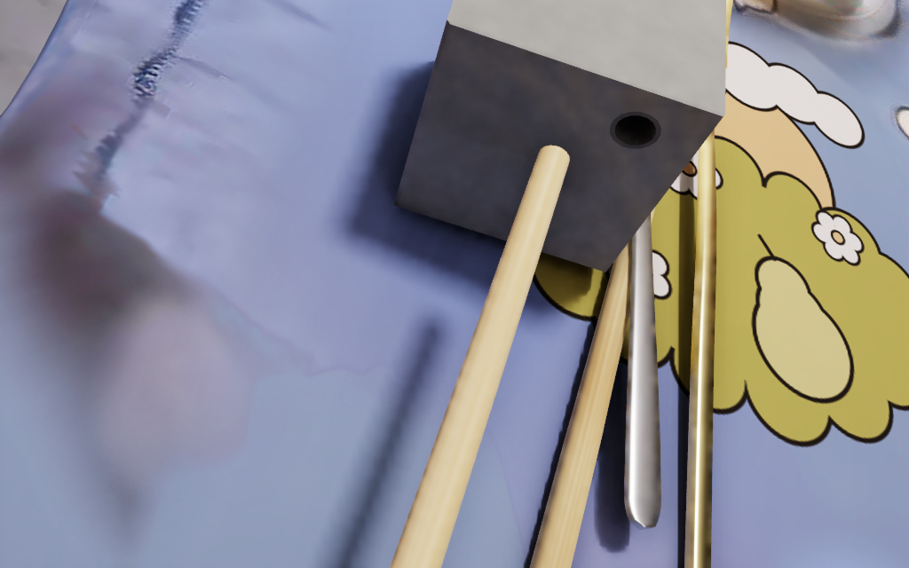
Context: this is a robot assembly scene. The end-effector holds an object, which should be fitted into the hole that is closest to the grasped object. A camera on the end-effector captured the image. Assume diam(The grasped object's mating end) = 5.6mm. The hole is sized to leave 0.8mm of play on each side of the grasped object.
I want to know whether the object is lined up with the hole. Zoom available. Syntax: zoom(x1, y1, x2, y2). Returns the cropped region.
zoom(410, 30, 710, 330)
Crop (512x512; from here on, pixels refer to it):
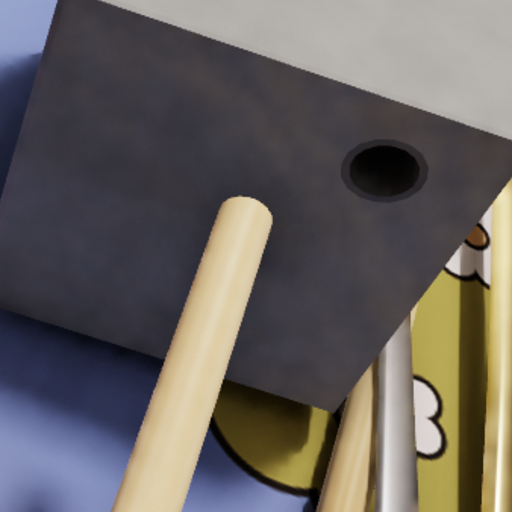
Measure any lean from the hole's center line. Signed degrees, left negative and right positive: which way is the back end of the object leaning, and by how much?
-6.3°
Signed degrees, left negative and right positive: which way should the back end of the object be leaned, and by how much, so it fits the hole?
+6.3°
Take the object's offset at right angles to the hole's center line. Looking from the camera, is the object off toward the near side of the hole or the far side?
Near side
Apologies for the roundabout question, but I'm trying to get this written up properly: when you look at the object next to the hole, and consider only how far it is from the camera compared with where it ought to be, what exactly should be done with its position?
Move it farther from the camera
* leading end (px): (247, 211)
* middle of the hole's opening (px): (384, 171)
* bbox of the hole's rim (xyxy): [349, 145, 419, 196]
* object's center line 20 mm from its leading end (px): (195, 363)
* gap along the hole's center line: 11 mm
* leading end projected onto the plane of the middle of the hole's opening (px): (261, 135)
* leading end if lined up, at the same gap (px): (376, 248)
